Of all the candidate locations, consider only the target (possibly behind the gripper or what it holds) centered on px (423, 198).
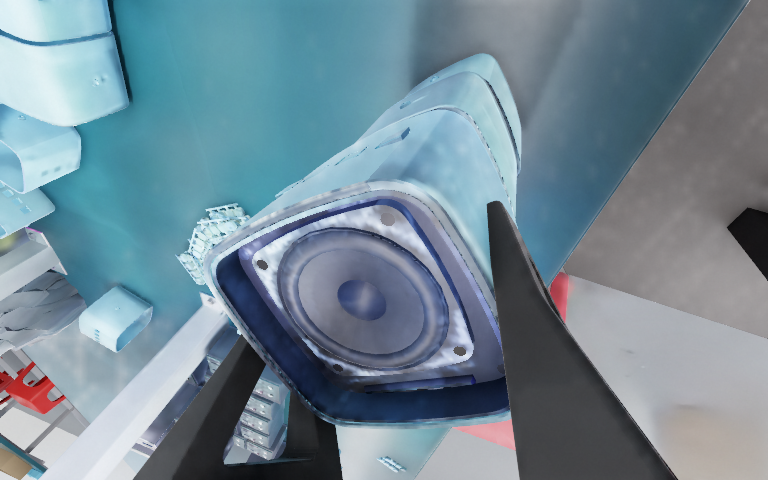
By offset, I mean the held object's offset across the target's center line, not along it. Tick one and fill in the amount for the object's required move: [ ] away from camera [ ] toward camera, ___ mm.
Away from camera, 8 mm
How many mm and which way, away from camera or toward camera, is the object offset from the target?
8 mm toward the camera.
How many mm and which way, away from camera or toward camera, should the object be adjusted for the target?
8 mm away from the camera.
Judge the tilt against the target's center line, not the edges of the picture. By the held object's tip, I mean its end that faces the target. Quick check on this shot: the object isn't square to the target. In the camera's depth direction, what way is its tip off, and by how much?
Away from the camera, 6°
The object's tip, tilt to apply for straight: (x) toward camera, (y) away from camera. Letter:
x
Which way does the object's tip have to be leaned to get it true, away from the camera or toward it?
Toward
